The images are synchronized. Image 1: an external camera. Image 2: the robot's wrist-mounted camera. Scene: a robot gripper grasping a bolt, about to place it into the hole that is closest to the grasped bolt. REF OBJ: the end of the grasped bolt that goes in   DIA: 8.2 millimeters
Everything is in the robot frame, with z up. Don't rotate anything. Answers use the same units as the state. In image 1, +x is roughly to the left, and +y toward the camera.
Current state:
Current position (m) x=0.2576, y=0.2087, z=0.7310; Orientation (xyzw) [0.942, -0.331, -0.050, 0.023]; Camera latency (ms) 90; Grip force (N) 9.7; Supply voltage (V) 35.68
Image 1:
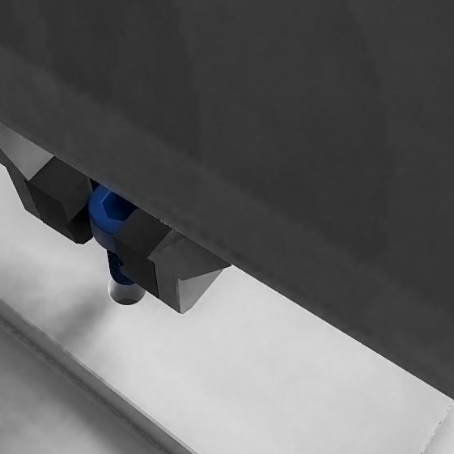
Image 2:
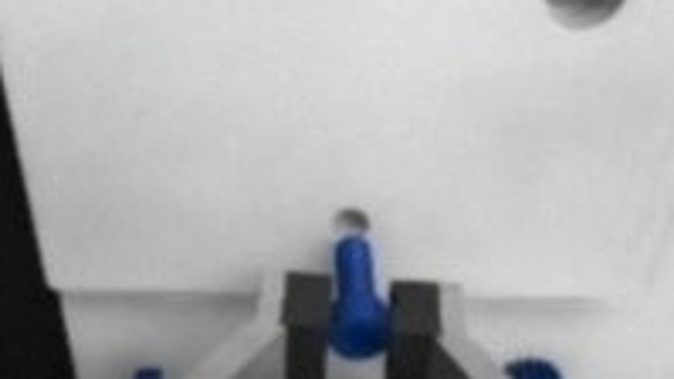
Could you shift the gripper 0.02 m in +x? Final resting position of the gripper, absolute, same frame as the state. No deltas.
x=0.2776, y=0.2087, z=0.7310
